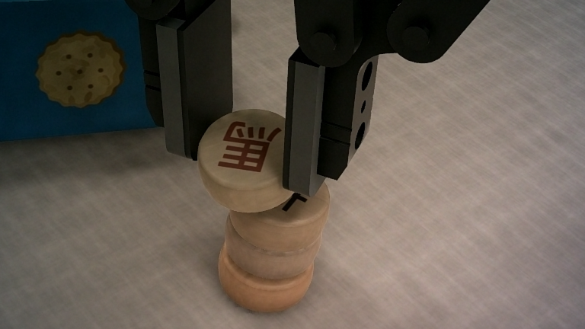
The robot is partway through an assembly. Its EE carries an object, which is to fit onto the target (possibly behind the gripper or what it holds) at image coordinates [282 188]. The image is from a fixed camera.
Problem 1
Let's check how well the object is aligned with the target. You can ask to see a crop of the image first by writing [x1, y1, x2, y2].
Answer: [100, 50, 370, 320]
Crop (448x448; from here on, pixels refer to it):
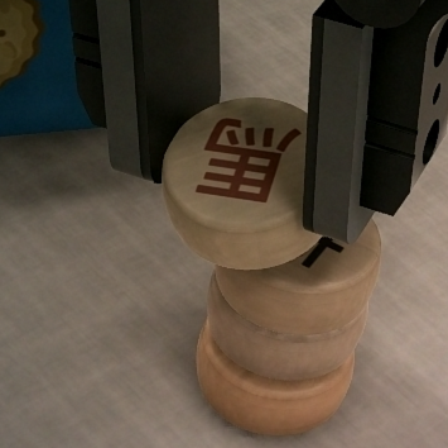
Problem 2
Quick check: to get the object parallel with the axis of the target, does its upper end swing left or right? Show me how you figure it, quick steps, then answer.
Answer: Lower end at (254, 204)
10 mm back along its center line: (247, 161)
If it were straight, that would be at (262, 152)
The difference has a component of 13.5 px left
At about 7.07 px/mm, that's 13.5 / 7.07 = 1.9 mm
Its upper end leans asin(1.9 / 10) = 11° that way, so its lower end points right
Answer: Right
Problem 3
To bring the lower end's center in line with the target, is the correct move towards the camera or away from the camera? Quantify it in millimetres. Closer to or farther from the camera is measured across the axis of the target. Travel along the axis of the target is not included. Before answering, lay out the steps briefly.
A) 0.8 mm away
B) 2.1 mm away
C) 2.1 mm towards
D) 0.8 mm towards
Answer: Lower end at (254, 204), target at (302, 230)
Gap along the axis ≈ 5.4 mm
Pushed straight on, it lands at (249, 230)
Its miss has a component of 9.7 px towards the camera
Scale that way ≈ 4.58 px/mm
Offset = 9.7 / 4.58 = 2.1 mm
Answer: B
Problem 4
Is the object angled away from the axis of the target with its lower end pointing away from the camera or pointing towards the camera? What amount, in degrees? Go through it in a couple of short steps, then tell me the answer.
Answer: Lower end at (254, 204)
10 mm back along its center line: (247, 161)
If it were straight, that would be at (262, 152)
The difference has a component of 9.2 px towards the camera
At about 4.59 px/mm, that's 9.2 / 4.59 = 2.0 mm
Its upper end leans asin(2.0 / 10) = 12° that way, so its lower end points away from the camera
Answer: Away, 12°
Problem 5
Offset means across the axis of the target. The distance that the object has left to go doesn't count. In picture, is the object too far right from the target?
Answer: No
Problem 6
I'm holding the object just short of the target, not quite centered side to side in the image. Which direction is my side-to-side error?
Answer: Leftward.
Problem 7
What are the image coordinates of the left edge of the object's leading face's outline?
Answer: (172, 198)
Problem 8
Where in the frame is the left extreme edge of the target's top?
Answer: (222, 215)
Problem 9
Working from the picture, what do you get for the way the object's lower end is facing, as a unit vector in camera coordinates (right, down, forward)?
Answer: [0.06, 0.61, 0.79]
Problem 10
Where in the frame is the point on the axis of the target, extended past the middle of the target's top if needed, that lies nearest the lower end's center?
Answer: (307, 204)
